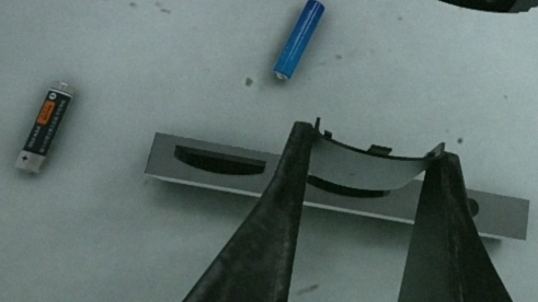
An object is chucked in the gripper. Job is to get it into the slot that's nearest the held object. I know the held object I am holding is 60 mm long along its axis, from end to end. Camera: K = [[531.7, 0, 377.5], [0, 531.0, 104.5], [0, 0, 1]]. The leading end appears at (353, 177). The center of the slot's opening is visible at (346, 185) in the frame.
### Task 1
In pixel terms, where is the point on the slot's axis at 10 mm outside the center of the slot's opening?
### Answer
(348, 184)
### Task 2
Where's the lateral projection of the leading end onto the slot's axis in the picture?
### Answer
(352, 179)
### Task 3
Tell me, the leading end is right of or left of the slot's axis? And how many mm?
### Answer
Right, 0.6 mm
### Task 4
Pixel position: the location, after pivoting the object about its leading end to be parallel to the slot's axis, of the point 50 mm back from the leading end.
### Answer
(367, 160)
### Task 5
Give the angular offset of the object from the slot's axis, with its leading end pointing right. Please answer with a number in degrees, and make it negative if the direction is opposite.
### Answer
-3
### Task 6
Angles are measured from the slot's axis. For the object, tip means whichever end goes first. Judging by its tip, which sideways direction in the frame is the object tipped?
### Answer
Left
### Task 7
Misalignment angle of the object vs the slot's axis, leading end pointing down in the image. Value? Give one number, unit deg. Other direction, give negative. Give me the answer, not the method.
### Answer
5
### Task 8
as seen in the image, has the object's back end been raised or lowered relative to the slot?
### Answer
it's been raised.
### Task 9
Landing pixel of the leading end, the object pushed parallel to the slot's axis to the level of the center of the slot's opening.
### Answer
(348, 184)
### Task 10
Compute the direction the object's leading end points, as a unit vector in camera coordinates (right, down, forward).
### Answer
[-0.18, 0.30, 0.94]
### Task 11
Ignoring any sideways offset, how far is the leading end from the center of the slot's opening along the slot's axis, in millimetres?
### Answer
Hard to tell when looking along the axis: about 15 to 40 mm. A look from the side would help.
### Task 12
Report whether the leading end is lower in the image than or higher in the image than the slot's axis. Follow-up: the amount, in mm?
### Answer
Higher, 0.7 mm
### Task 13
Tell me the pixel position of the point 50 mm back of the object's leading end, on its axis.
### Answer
(376, 148)
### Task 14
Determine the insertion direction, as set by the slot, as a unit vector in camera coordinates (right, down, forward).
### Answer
[-0.12, 0.23, 0.96]
